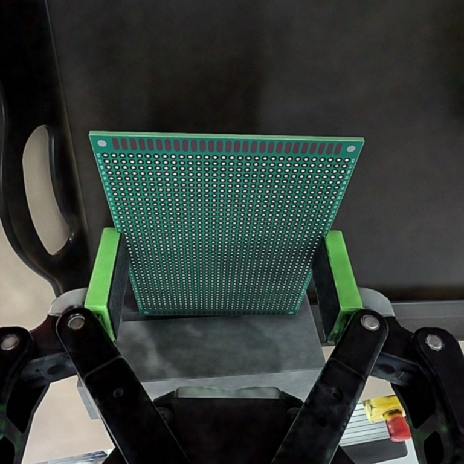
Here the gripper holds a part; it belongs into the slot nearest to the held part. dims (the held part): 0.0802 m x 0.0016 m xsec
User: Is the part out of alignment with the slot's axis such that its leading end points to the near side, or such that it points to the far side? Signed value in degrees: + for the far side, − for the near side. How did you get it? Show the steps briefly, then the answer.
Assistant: If it were straight, the part would be seen about 35° from end-on
It's seen about 25° from end-on
Its back end leans 35 - 25 = 10° to the near side, so its leading end points to the far side
Final answer: +10
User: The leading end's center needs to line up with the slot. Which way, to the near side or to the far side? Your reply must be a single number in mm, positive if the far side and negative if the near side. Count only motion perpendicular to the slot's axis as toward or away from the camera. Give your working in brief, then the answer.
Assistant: Leading end at (219, 314), slot at (202, 312)
Gap along the axis ≈ 1.9 mm
Pushed straight in, it lands at (218, 316)
Its miss has a component of 3.4 px to the near side
Scale that way ≈ 1.61 px/mm
Offset = 3.4 / 1.61 = 2.1 mm
Final answer: +2.1
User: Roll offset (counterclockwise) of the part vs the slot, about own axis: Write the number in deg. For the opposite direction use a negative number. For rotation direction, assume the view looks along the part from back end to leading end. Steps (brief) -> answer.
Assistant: Across its leading end, its midline runs from (141, 313) to (295, 314)
Matched to the slot, that would run from (140, 319) to (294, 309)
So it's rolled about 4° clockwise
Final answer: -4
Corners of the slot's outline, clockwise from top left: (120, 312), (280, 303), (282, 312), (119, 322)
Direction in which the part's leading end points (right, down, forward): [-0.05, 0.59, 0.81]
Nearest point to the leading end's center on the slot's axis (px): (202, 310)
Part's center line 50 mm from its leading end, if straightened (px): (222, 247)
